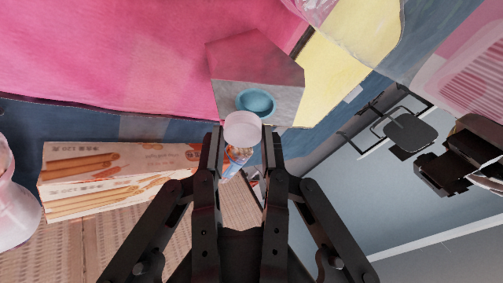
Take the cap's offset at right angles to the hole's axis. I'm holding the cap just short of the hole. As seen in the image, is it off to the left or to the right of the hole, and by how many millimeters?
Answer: To the left, 7.4 mm
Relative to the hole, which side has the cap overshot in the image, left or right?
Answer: Left
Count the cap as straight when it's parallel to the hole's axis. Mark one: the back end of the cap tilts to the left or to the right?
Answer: right
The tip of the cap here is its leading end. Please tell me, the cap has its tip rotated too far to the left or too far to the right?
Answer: Too far to the left.
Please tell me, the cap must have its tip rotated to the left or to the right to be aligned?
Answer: To the right.
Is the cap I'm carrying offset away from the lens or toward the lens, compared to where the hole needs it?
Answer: It's offset away from the lens.
